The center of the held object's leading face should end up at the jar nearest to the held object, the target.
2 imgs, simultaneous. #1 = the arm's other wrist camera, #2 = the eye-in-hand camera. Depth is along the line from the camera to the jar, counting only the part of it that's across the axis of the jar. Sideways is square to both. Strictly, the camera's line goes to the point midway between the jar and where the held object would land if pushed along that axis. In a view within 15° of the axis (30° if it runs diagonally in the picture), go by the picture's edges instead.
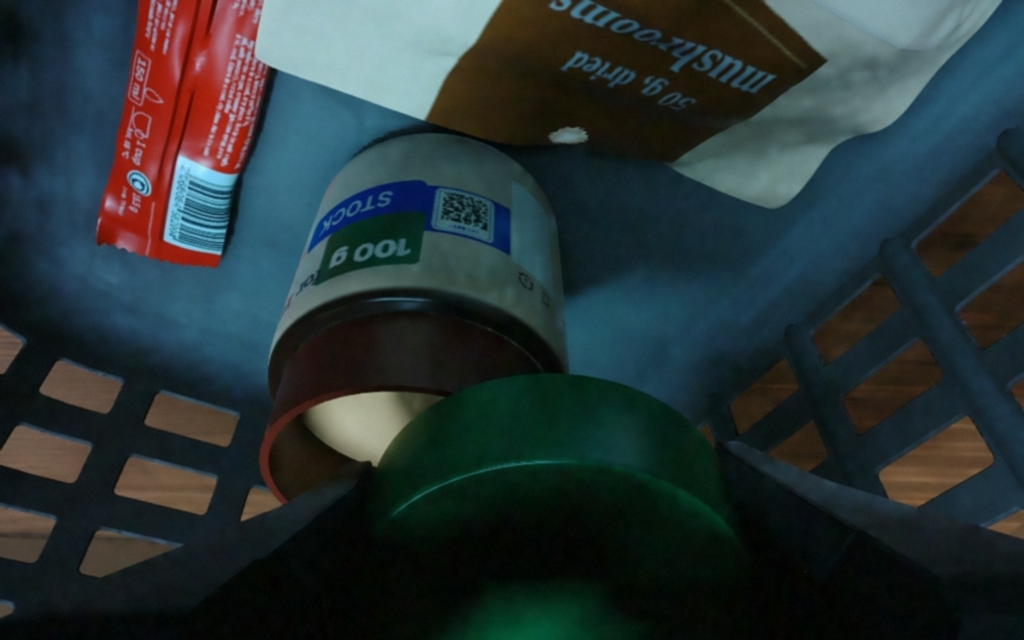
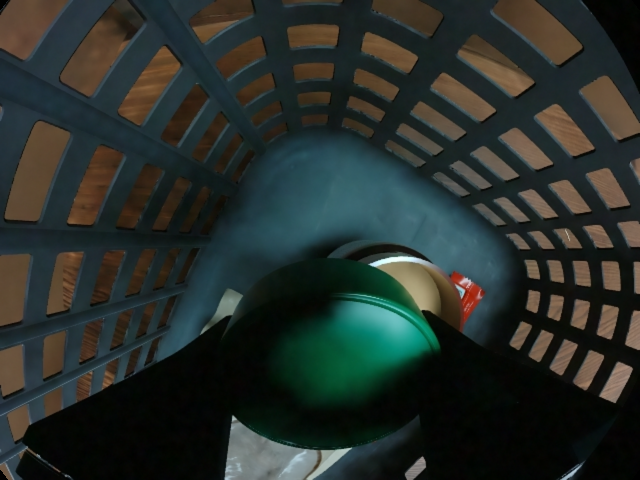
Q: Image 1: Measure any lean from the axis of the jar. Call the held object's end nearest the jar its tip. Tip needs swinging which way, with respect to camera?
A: Toward the camera.

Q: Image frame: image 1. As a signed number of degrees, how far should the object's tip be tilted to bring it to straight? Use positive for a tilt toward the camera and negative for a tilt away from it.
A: +13.5°

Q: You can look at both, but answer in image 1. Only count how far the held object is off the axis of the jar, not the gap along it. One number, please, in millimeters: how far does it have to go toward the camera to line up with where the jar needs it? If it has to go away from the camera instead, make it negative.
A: -4.9 mm

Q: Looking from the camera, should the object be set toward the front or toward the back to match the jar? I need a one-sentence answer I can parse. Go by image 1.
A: It should be set toward the back.

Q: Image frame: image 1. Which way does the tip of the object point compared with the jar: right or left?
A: Right

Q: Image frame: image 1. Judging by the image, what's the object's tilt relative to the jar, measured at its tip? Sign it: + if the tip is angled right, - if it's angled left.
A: 1.8°

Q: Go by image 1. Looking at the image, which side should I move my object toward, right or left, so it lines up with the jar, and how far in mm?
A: Left, 27.3 mm

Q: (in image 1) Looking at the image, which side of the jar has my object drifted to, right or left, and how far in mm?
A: Right, 27.3 mm
